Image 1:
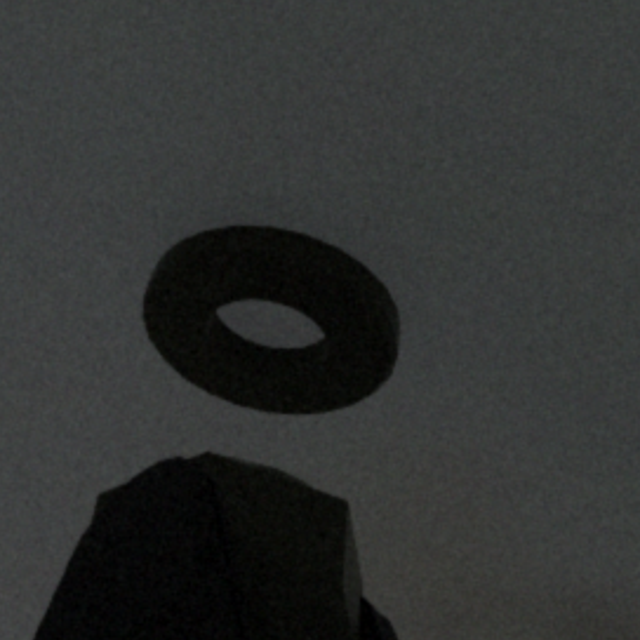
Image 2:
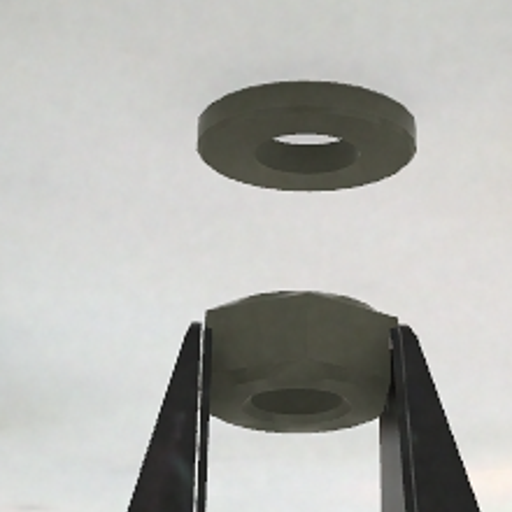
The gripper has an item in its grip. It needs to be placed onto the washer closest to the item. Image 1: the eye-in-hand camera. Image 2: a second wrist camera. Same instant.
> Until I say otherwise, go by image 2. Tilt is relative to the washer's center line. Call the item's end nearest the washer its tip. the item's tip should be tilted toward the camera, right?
yes
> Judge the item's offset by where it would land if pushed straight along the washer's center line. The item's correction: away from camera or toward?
Away from the camera.
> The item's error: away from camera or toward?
Toward the camera.
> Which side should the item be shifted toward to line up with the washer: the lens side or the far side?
the far side
